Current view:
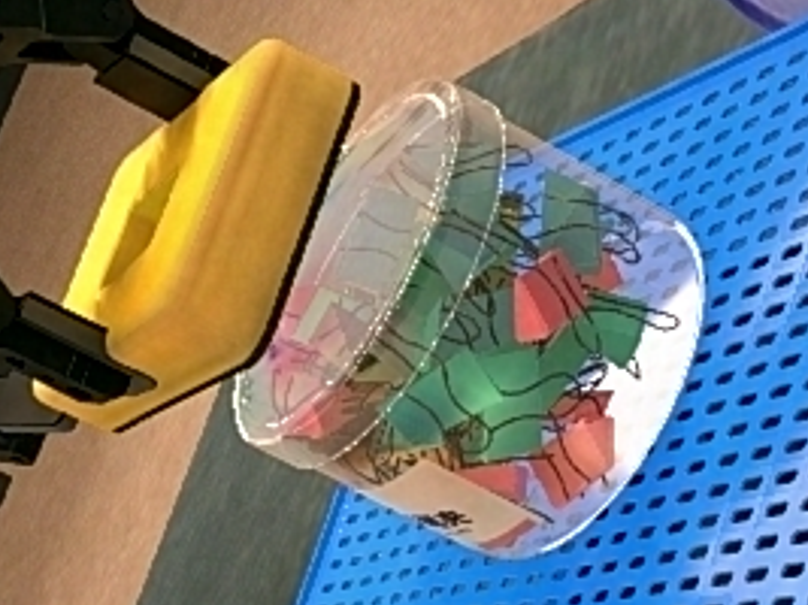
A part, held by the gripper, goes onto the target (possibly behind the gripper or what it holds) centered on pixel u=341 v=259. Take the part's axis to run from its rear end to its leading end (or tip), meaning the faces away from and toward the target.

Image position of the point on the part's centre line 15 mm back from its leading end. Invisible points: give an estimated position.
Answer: (176, 244)
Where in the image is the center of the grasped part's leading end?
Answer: (231, 270)
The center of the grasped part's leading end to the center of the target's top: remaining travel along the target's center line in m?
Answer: 0.019 m
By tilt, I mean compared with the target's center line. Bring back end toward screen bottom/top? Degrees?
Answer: Toward screen top, 1.7°
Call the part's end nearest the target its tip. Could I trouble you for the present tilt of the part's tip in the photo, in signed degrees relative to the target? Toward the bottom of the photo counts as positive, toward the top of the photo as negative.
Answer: -1.7°
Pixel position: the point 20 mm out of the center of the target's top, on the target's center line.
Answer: (270, 221)
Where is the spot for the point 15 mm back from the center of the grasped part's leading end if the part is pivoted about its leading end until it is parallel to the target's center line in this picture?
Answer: (178, 243)
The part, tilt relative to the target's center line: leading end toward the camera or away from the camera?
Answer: toward
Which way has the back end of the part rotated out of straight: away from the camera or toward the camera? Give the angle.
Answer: Away from the camera, 2.7°
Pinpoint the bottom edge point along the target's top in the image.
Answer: (245, 442)
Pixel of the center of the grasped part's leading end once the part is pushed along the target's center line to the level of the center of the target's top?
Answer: (299, 306)
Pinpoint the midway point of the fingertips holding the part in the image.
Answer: (192, 248)
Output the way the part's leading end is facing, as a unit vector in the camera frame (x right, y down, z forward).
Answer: [0.88, 0.41, 0.25]
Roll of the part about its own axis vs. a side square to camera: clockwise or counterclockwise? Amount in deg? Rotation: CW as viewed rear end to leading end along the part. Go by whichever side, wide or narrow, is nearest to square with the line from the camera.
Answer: 20.5° counterclockwise
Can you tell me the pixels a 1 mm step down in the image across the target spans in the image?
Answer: 4.2
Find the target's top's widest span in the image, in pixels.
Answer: 416
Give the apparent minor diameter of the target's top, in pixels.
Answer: 132
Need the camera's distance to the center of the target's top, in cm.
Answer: 54.3 cm
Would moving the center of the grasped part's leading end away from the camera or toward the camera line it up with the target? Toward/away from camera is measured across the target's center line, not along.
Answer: toward
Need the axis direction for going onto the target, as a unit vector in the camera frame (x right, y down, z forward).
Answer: [0.85, 0.43, 0.30]
